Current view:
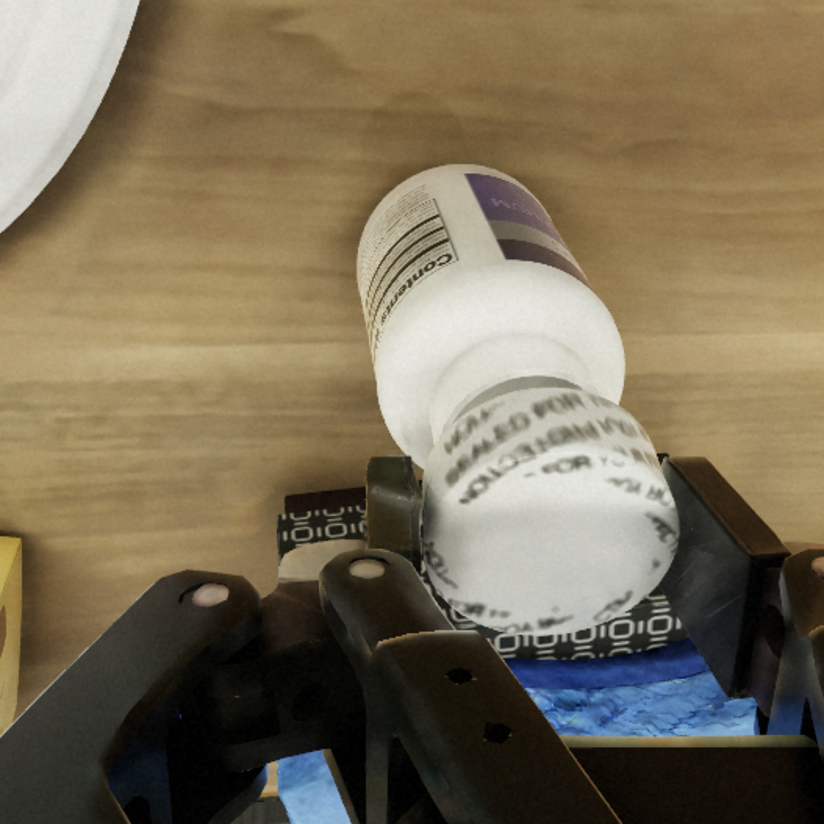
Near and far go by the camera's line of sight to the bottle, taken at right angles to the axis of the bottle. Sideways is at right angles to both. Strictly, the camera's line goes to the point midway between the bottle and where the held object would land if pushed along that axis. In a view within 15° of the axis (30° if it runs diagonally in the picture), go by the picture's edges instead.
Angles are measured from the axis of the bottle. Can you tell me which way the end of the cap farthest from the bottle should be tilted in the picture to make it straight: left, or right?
Right
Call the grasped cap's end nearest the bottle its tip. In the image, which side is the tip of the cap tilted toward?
Right
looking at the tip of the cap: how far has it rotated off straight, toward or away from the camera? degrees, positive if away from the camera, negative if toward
-4°
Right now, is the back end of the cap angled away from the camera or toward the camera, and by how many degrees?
Away from the camera, 4 degrees
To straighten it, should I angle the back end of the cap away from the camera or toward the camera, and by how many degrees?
Toward the camera, 4 degrees
